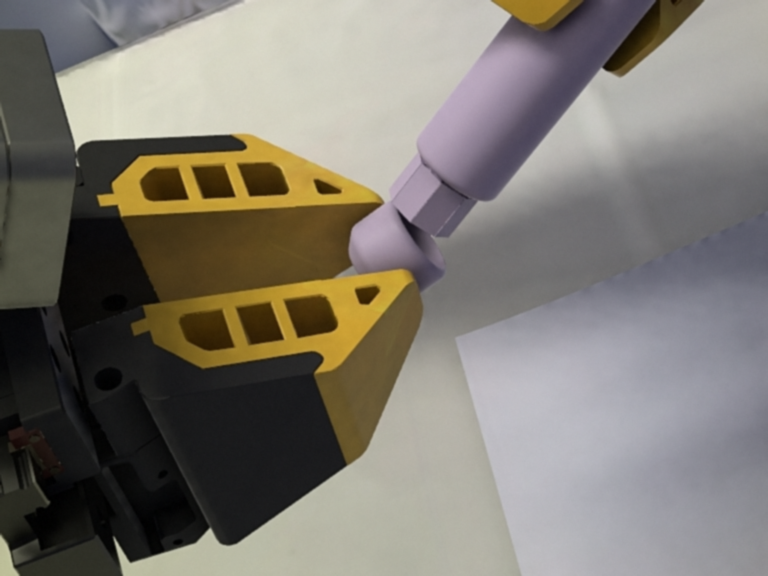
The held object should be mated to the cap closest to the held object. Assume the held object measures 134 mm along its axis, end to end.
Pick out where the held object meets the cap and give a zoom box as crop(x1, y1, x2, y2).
crop(260, 0, 650, 390)
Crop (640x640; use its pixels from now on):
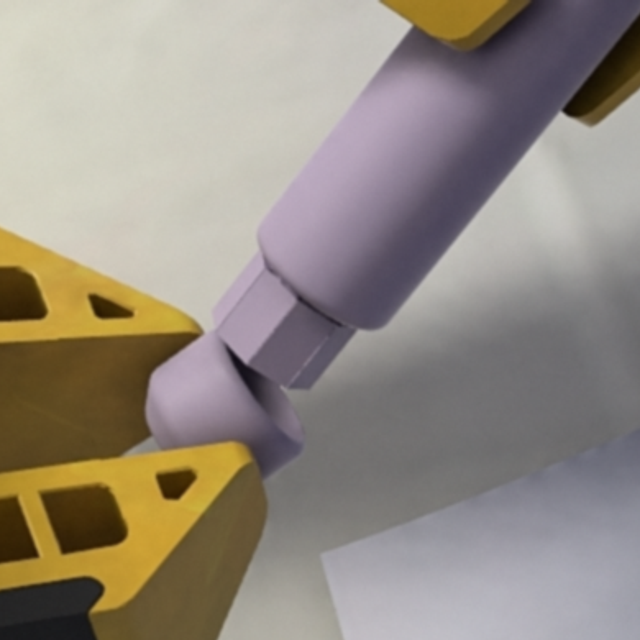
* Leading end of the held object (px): (260,350)
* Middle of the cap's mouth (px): (263,387)
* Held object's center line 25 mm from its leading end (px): (373,207)
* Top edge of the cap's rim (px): (225,333)
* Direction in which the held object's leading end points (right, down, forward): [-0.58, 0.73, 0.36]
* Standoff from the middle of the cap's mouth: 5.1 mm
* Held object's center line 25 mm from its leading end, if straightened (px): (411,242)
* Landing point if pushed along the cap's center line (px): (230,371)
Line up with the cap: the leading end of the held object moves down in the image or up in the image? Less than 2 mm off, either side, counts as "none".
Down
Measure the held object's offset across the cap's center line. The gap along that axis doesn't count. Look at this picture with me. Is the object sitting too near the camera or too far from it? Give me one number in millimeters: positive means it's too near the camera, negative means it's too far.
+11.9 mm
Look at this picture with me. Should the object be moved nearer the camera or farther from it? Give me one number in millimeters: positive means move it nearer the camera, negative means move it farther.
-11.9 mm
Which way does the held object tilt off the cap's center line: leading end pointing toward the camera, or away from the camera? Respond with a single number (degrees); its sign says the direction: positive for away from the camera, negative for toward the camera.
7
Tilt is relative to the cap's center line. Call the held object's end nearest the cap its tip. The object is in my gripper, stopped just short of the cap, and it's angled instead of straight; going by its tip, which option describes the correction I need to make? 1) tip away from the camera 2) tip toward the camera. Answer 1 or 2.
2
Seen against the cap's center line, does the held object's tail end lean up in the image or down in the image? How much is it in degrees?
15 deg up
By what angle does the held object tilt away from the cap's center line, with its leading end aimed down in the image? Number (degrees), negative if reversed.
15
